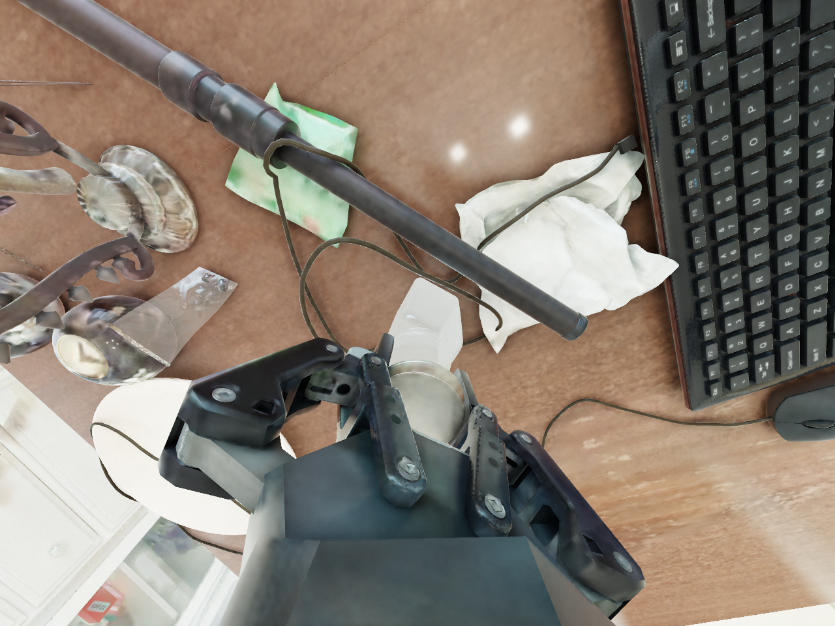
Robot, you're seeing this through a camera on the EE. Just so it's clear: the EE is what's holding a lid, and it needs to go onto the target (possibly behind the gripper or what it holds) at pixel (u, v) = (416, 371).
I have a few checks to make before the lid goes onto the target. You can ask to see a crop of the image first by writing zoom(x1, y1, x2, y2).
zoom(330, 310, 500, 480)
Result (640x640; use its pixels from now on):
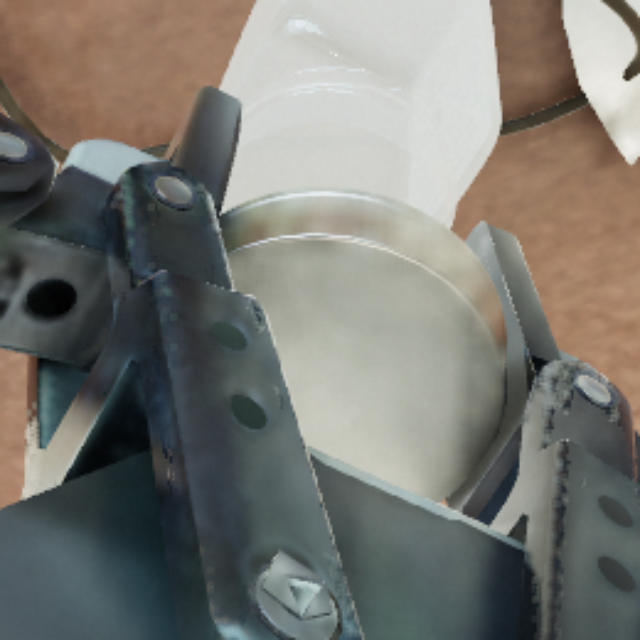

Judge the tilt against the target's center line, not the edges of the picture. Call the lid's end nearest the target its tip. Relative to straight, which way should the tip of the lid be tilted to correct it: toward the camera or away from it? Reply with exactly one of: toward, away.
toward

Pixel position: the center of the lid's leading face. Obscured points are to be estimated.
[327, 339]

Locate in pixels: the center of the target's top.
[324, 233]

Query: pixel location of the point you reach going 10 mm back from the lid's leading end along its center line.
[322, 390]

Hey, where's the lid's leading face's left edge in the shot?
[151, 317]

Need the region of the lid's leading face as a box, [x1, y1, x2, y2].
[152, 184, 505, 478]

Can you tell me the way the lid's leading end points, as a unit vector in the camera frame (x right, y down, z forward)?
[0.05, -0.35, 0.94]

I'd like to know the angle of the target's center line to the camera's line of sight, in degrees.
33

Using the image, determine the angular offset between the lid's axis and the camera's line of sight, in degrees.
37

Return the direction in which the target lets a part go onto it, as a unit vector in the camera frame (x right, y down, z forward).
[0.07, -0.37, 0.92]

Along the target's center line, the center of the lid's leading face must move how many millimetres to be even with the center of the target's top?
24 mm

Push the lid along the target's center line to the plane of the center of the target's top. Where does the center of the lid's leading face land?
[339, 236]

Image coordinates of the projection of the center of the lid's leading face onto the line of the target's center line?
[310, 336]
